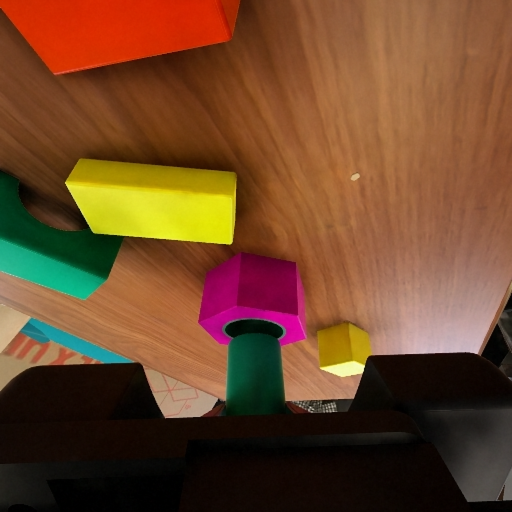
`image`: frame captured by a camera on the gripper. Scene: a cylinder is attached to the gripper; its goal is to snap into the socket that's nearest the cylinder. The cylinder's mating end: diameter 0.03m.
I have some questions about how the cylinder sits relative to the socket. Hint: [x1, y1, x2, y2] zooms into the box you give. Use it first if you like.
[140, 260, 300, 420]
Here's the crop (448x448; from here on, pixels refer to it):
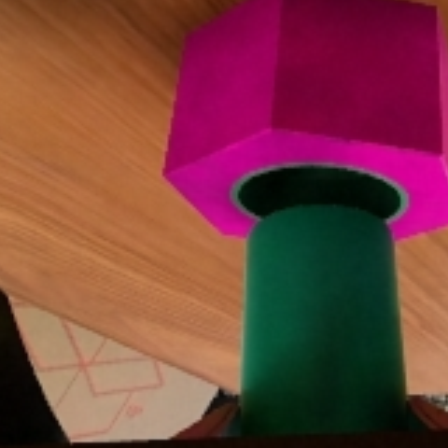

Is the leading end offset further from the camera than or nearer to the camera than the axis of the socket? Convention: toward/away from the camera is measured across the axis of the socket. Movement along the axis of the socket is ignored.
further

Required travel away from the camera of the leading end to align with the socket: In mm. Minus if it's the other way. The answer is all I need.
-9

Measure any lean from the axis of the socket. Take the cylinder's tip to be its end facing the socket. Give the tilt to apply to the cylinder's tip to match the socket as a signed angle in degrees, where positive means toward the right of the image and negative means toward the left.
+3.4°

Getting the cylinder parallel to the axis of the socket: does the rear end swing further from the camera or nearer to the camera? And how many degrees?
6.3 degrees further

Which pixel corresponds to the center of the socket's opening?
(319, 200)

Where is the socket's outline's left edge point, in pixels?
(237, 196)

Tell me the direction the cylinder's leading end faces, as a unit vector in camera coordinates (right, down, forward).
[-0.02, -0.74, 0.67]

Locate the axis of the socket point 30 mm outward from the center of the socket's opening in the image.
(311, 363)

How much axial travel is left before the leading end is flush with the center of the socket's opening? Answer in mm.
4 mm

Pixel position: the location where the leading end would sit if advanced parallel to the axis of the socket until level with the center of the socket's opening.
(321, 217)

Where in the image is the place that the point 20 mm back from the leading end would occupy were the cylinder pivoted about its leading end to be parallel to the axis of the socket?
(315, 341)

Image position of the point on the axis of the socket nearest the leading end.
(318, 221)
